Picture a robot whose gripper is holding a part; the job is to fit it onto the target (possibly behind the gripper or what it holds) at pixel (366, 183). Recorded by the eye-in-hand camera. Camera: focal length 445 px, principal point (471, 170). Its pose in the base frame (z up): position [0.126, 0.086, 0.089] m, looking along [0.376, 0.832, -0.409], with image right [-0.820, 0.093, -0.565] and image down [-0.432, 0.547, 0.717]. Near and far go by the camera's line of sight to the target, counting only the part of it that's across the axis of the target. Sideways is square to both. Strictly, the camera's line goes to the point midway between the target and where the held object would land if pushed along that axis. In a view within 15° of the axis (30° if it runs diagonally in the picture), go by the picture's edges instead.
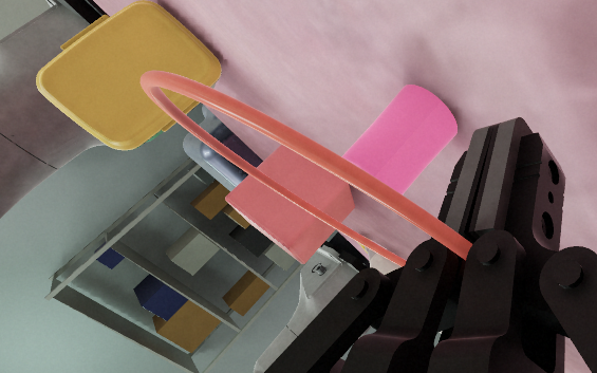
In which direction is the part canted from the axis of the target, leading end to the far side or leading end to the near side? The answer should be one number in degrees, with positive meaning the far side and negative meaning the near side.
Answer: -4
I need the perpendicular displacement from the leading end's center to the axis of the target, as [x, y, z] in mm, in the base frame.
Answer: [11.2, 10.4, 0.0]
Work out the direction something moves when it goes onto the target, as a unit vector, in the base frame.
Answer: [0.00, 0.00, -1.00]
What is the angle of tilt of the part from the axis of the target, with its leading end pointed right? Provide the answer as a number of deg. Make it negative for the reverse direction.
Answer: -8
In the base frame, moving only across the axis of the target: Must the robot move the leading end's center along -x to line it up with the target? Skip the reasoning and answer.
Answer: no
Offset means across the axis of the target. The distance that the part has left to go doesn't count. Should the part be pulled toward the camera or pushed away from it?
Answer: pushed
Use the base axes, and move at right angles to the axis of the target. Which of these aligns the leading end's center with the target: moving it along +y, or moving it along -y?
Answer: +y
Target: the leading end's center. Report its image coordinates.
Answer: (353, 211)
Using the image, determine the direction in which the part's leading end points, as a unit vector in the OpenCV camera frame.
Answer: [0.48, -0.82, 0.32]
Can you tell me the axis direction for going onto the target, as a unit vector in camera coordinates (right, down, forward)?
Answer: [0.56, -0.72, 0.41]
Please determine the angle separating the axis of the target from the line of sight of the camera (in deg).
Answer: 76°
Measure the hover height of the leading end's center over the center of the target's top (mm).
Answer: 14 mm
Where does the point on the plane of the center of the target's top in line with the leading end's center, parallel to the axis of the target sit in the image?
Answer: (380, 181)
